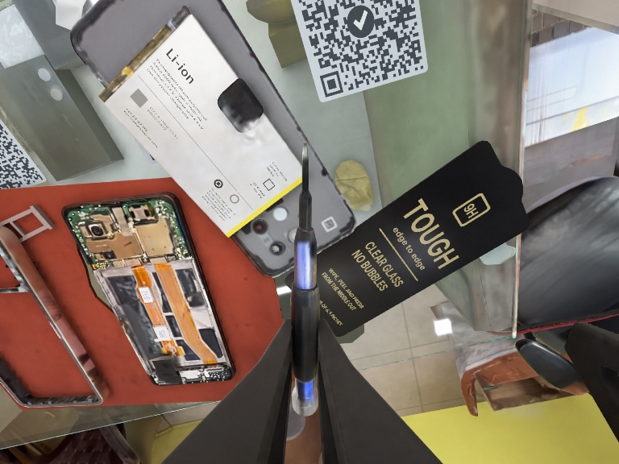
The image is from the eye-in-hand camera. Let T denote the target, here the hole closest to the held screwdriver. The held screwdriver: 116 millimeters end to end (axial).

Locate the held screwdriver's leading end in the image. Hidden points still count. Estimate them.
(305, 403)

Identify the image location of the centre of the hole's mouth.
(287, 419)

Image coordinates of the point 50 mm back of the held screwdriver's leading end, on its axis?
(305, 321)

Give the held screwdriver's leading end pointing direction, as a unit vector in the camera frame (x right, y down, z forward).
[0.00, 0.92, 0.39]

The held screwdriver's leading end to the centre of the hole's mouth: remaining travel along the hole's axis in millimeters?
20.9 mm

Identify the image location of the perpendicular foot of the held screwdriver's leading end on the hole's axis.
(285, 393)

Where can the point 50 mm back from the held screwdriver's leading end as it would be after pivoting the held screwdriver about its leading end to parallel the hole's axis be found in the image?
(305, 320)

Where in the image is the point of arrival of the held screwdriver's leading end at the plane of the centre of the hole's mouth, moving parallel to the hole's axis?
(305, 430)

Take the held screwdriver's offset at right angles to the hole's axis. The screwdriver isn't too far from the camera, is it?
No, it isn't.

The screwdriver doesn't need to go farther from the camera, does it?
Yes, it does.

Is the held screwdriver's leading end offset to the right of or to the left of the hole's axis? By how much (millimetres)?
right, 9.2 mm

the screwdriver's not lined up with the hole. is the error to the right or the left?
to the right
